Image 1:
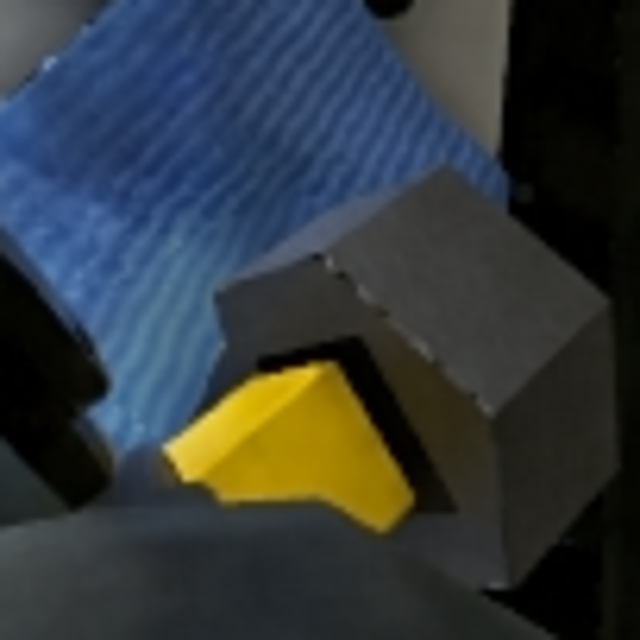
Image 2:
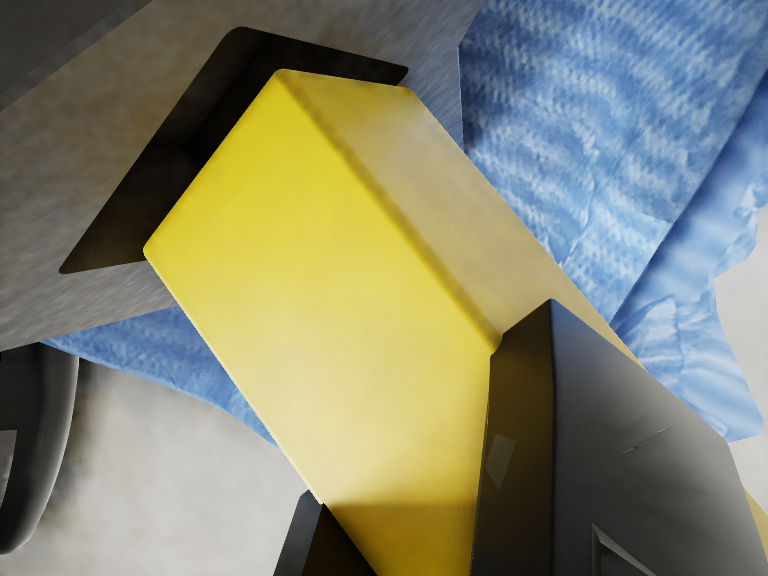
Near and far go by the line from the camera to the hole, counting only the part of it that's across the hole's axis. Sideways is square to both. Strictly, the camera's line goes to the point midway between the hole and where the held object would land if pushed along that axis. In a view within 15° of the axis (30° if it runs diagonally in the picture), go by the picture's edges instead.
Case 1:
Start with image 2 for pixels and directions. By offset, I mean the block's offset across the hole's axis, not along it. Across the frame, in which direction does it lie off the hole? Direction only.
right
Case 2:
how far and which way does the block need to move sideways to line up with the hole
3.0 mm left
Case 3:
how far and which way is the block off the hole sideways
3.0 mm right
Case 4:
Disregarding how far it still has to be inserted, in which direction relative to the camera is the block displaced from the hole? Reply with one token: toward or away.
away
